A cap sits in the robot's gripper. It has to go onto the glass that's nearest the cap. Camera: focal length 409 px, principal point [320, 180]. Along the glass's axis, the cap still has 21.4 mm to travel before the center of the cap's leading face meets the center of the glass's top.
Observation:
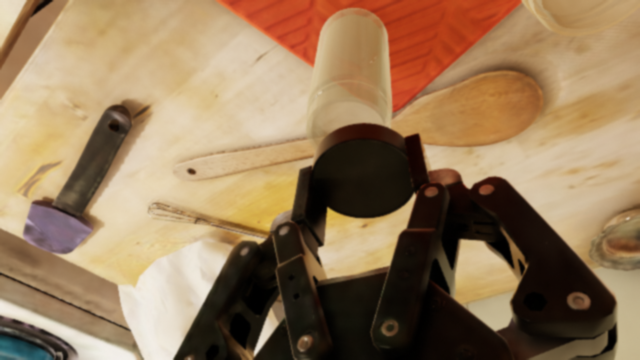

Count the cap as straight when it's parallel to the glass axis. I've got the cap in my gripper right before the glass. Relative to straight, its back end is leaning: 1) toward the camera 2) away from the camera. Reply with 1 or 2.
1

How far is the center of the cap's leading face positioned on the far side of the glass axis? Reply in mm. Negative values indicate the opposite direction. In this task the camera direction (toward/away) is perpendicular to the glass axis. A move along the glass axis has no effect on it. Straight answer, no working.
3.4

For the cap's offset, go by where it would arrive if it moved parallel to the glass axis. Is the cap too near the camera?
No

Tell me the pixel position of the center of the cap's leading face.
[363, 165]

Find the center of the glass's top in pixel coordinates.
[347, 132]

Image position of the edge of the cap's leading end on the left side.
[313, 164]

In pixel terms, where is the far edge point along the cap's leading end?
[361, 202]

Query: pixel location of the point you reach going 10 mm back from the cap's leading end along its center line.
[363, 179]

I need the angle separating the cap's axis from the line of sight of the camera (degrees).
39°

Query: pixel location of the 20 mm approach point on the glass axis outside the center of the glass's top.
[346, 158]

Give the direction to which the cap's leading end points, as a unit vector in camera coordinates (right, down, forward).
[0.09, -0.66, 0.75]

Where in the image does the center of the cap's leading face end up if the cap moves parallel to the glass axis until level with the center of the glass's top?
[364, 138]

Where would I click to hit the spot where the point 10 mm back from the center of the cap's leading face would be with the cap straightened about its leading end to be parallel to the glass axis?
[363, 180]
